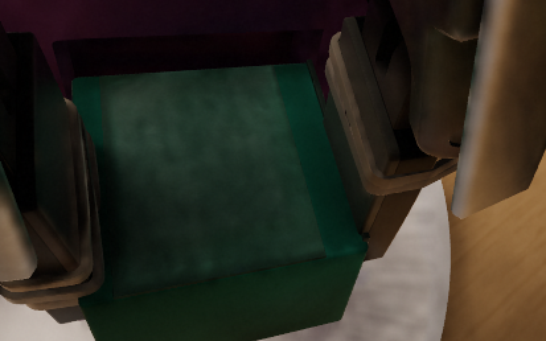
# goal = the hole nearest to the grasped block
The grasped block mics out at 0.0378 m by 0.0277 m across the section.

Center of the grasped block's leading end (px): (201, 117)
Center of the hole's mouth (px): (198, 94)
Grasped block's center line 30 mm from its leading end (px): (228, 261)
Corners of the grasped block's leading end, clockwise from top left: (67, 71), (310, 56), (297, 151), (98, 175)
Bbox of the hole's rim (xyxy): [48, 29, 323, 155]
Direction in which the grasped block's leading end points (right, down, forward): [-0.33, -0.79, 0.52]
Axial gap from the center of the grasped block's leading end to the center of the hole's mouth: 4 mm
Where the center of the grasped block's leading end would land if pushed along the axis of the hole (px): (199, 102)

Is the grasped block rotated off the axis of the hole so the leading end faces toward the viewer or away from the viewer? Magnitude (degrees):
Away, 4°

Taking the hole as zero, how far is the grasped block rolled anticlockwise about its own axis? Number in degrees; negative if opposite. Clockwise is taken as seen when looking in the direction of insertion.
1

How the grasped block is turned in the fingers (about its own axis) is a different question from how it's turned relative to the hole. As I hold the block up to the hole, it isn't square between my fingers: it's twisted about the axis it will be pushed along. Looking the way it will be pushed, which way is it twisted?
Clockwise

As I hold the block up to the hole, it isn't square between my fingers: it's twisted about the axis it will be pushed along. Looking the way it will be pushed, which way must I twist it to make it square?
Counterclockwise

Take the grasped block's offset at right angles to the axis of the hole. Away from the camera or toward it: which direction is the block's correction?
Toward the camera.

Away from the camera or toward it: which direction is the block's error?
Away from the camera.

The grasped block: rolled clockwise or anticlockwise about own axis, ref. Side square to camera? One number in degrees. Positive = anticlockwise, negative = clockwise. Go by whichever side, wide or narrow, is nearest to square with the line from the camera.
-4
